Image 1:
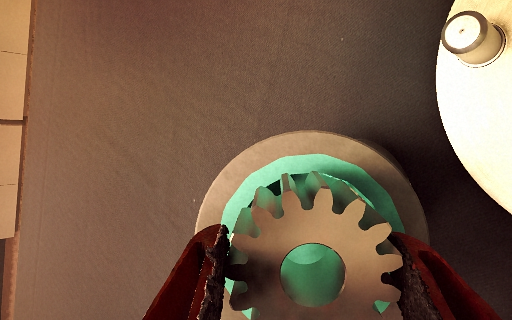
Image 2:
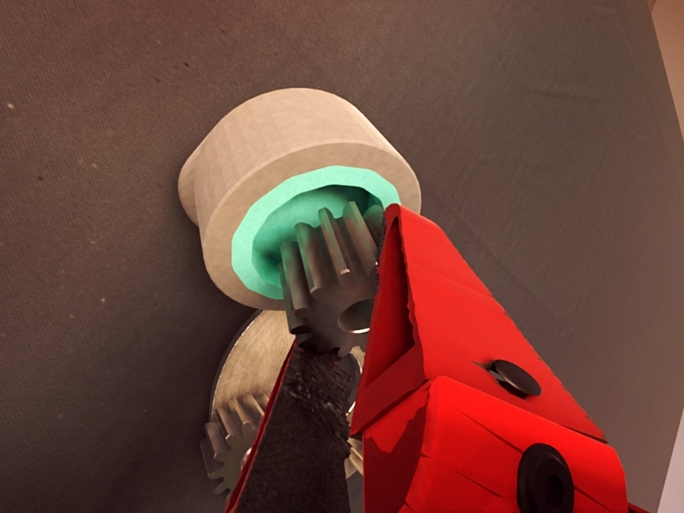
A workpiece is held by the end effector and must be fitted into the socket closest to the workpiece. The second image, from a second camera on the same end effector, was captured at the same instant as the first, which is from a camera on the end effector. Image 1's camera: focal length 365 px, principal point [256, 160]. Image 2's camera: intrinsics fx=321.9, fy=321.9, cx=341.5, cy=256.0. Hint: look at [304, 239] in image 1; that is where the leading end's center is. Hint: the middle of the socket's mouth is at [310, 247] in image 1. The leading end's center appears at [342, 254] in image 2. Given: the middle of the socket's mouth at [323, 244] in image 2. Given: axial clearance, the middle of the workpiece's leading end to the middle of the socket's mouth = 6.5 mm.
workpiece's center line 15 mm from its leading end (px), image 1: [308, 258]
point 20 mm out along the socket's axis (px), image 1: [317, 264]
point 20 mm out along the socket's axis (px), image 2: [344, 289]
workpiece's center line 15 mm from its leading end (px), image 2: [355, 288]
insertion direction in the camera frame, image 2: [-0.36, -0.71, 0.61]
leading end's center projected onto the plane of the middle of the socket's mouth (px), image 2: [335, 241]
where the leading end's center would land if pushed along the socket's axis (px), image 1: [302, 235]
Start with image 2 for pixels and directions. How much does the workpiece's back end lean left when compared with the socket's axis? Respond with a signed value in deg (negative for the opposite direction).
5.3
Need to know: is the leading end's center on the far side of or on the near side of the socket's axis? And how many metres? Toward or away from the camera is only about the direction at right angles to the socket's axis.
far side, 0.0013 m
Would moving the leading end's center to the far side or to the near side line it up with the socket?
near side
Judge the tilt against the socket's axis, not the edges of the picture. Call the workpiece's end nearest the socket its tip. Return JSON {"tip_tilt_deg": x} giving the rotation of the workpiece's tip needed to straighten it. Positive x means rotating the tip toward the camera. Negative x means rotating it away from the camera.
{"tip_tilt_deg": 5.6}
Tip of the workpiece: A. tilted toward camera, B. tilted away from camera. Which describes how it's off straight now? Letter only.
B
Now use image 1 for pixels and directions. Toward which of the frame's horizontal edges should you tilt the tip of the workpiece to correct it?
Toward the bottom edge
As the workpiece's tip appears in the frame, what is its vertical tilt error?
Tip tilted up
